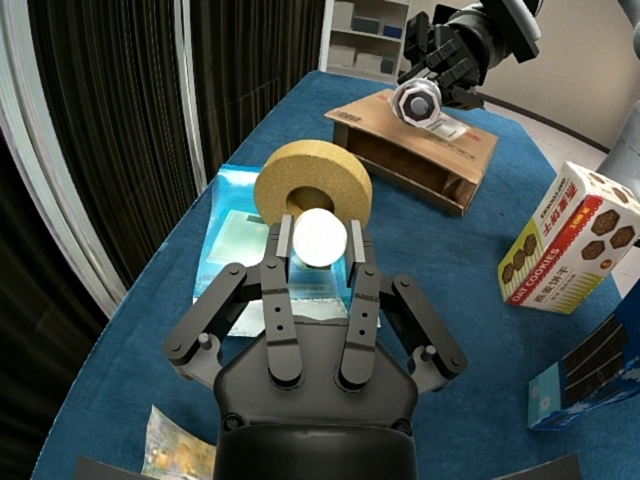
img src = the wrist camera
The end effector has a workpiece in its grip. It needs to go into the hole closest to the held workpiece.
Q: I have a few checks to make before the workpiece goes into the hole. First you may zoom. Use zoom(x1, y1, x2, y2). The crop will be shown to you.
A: zoom(250, 140, 410, 300)
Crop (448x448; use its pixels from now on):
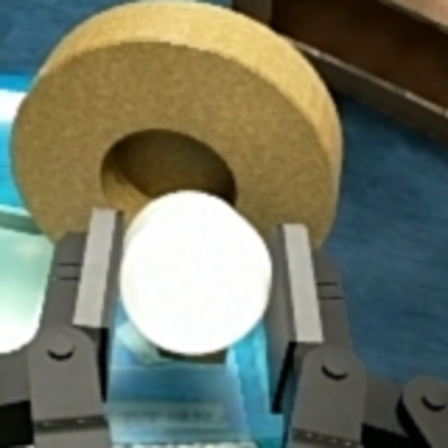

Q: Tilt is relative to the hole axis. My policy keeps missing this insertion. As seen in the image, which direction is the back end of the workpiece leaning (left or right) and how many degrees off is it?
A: Right, 9 degrees

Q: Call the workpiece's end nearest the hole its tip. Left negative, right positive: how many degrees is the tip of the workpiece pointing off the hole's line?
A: -9°

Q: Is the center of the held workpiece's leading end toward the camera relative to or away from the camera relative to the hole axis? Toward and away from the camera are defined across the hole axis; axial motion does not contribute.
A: toward

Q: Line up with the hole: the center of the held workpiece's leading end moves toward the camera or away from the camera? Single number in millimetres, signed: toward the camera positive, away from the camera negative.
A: -8.2

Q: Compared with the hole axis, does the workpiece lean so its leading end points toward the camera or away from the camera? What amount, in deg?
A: away, 31°

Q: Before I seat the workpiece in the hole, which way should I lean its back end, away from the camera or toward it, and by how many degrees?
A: Away from the camera, by 31 degrees.

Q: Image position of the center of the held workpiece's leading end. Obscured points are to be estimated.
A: [186, 254]

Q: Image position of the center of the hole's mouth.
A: [167, 186]

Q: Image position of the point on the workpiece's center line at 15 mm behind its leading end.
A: [192, 272]

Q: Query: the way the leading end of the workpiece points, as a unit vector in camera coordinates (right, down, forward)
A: [-0.10, -0.30, 0.95]

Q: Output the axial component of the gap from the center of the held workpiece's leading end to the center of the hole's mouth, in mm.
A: 30.8 mm

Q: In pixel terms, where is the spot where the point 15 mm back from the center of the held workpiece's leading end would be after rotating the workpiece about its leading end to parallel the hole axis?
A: [173, 298]

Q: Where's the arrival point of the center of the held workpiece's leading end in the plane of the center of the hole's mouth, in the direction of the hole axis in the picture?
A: [209, 176]

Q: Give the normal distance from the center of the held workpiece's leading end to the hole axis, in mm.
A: 12.8 mm
